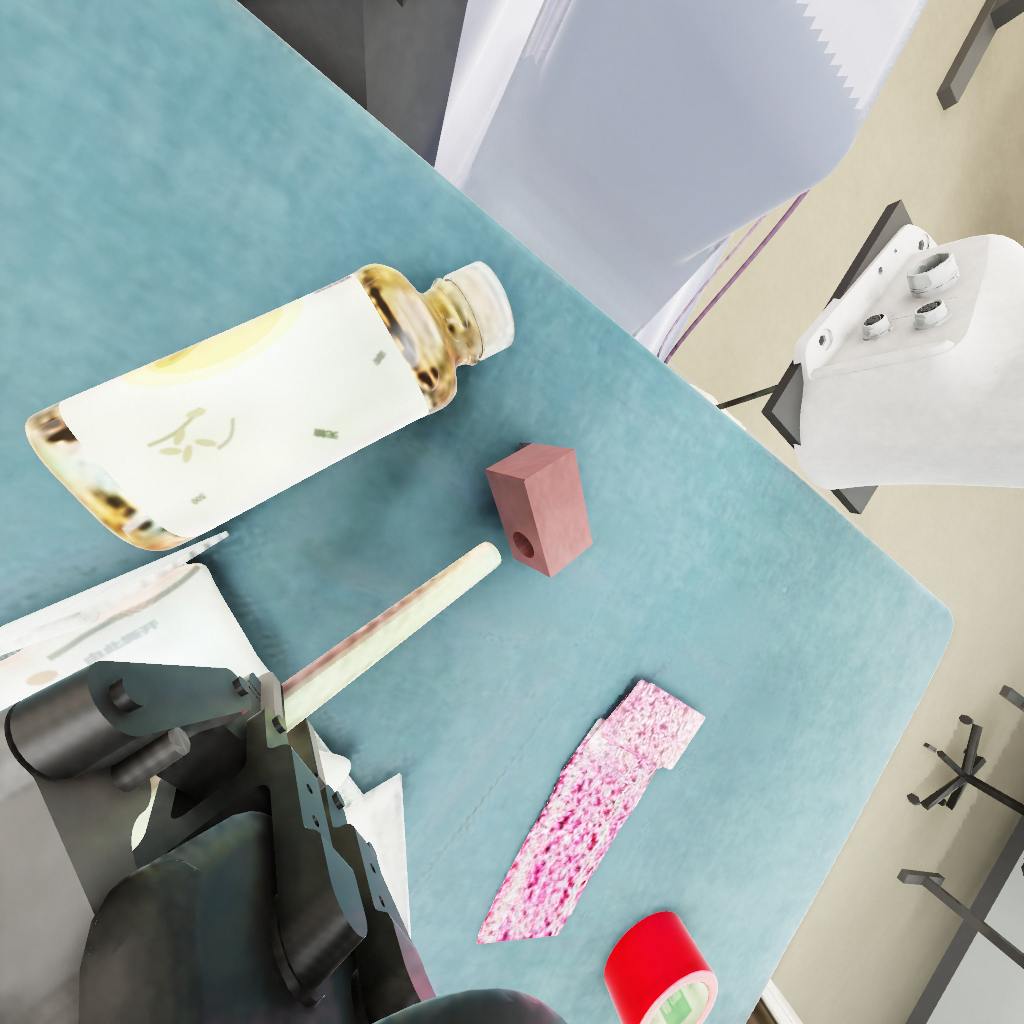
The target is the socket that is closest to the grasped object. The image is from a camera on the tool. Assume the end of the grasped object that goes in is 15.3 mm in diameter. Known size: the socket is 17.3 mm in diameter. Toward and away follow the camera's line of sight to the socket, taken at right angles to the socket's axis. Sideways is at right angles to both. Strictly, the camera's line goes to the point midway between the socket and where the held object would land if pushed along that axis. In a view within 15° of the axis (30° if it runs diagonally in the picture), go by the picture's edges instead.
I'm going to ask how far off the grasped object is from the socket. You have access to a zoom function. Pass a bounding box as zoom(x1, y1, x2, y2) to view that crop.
zoom(420, 460, 590, 630)
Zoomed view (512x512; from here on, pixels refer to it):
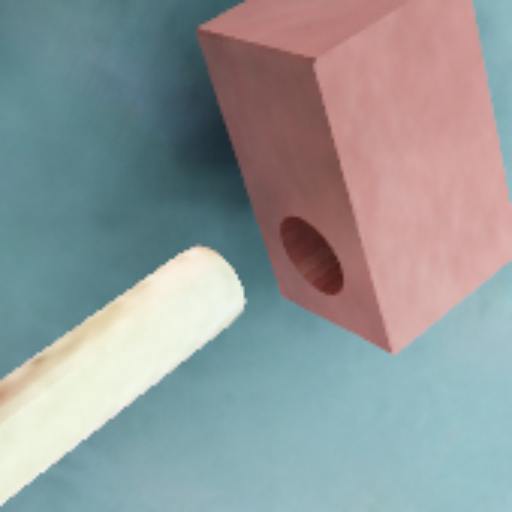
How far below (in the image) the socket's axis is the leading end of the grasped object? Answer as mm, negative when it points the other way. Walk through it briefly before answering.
Leading end at (220,277), socket at (311,255)
Gap along the axis ≈ 17.4 mm
Pushed straight in, it lands at (290,227)
Its miss has a component of 34.5 px up in the image
Scale that way ≈ 5.31 px/mm
Offset = 34.5 / 5.31 = 6.5 mm
Answer: -6.5
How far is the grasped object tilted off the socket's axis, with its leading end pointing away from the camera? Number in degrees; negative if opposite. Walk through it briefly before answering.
If it were straight, the grasped object would be seen about 68° from end-on
It's seen about 62° from end-on
Its tail end leans 68 - 62 = 6° toward the camera, so its leading end points away from the camera
Answer: 6
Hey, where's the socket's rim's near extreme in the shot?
(329,243)
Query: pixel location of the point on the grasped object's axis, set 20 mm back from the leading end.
(138,338)
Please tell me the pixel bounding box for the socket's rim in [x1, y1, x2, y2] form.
[280, 215, 343, 295]
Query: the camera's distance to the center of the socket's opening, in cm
21.0 cm
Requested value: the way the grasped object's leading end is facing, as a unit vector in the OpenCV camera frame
[0.68, -0.47, 0.56]
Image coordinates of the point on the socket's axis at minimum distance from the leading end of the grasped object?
(241,306)
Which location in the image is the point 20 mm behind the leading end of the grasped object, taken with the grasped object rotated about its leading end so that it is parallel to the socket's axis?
(132,339)
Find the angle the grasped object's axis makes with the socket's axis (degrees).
7°
